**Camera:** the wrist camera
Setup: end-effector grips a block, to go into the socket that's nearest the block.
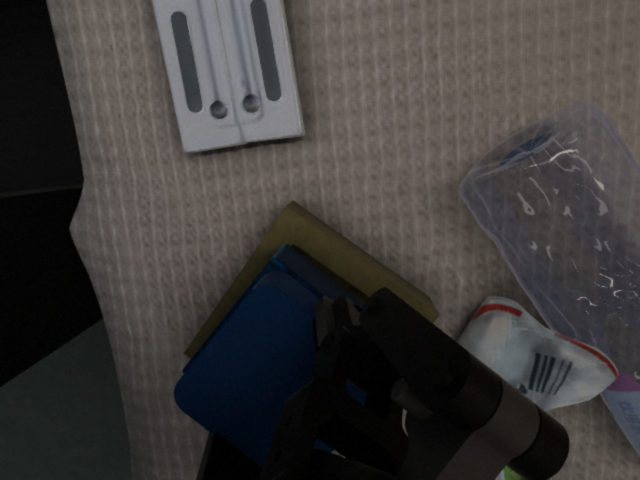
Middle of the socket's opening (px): (309, 333)
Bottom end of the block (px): (296, 334)
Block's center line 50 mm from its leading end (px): (281, 379)
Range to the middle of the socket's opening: 24.0 cm
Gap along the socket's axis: 4.0 mm
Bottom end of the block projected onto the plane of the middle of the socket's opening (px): (297, 331)
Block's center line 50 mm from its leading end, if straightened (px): (282, 382)
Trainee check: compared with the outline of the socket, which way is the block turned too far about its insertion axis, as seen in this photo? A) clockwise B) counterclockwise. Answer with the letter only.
A
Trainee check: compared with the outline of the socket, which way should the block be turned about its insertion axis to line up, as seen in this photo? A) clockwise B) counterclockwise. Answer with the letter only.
B
